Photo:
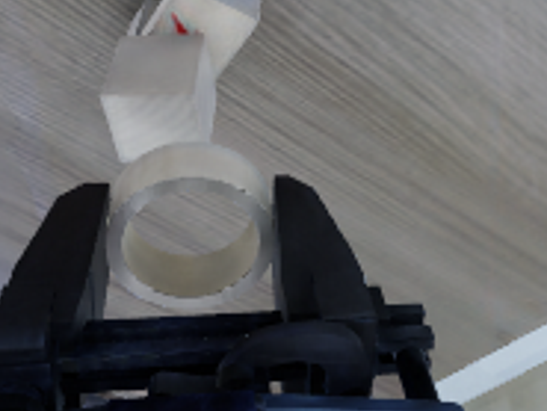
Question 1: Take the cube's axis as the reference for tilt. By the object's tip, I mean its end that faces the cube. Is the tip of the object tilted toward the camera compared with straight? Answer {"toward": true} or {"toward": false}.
{"toward": false}
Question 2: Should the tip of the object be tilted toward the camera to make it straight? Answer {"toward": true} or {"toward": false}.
{"toward": true}
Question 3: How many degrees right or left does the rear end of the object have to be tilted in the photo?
5° left.
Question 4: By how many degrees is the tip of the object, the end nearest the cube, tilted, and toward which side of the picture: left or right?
5° to the left
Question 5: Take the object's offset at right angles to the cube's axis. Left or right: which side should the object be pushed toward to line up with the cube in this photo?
left
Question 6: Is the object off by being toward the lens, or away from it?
Toward the lens, 12.7 mm.
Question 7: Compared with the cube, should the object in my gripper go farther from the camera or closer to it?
It should go farther from the camera.
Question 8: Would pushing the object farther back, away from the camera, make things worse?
No
